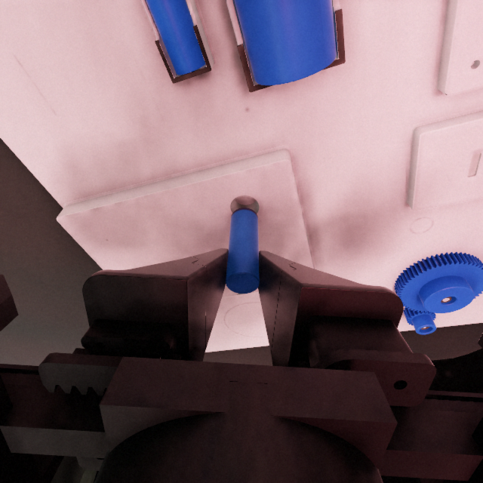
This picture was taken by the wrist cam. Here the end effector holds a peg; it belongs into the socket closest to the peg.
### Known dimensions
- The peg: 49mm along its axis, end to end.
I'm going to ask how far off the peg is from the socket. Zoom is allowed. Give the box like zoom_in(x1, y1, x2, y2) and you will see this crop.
zoom_in(160, 170, 320, 330)
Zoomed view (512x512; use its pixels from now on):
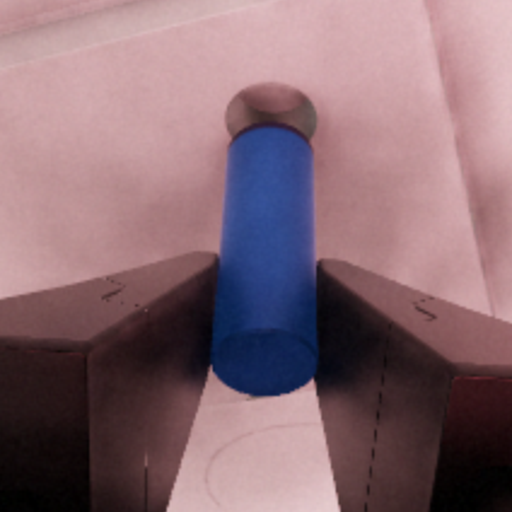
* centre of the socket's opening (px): [271, 120]
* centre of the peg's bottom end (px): [270, 154]
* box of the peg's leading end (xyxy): [226, 119, 313, 187]
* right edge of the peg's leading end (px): [313, 156]
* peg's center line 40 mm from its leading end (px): [266, 318]
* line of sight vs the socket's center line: 38°
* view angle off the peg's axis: 39°
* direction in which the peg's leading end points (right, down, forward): [0.02, -0.69, 0.73]
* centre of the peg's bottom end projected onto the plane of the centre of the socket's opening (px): [270, 141]
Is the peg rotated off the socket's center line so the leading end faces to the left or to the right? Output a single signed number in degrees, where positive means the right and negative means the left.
-1
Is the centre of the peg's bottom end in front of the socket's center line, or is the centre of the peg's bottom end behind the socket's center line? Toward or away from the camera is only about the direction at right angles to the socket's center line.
behind
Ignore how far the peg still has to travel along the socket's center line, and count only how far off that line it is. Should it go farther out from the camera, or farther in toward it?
Farther in toward the camera, 4.8 mm.
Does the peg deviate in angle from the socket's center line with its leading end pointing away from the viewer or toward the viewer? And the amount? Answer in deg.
0°
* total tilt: 1°
